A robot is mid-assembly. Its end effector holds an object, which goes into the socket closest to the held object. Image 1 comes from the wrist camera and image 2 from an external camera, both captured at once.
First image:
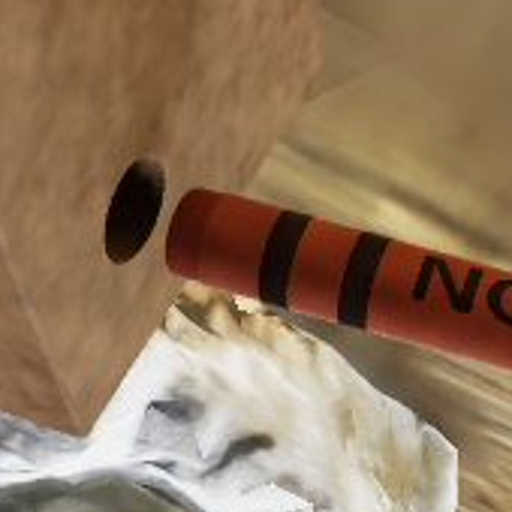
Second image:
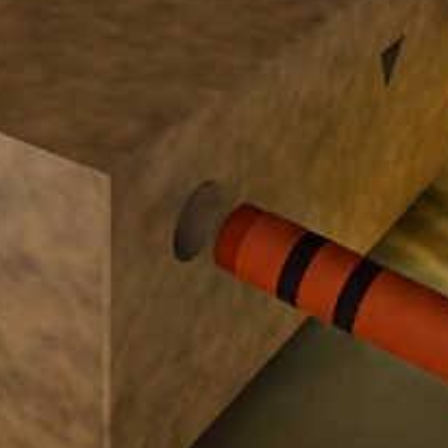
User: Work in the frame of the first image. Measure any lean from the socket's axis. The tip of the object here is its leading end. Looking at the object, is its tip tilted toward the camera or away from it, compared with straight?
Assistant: toward

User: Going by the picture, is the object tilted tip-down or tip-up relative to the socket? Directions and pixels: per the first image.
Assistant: tip-down
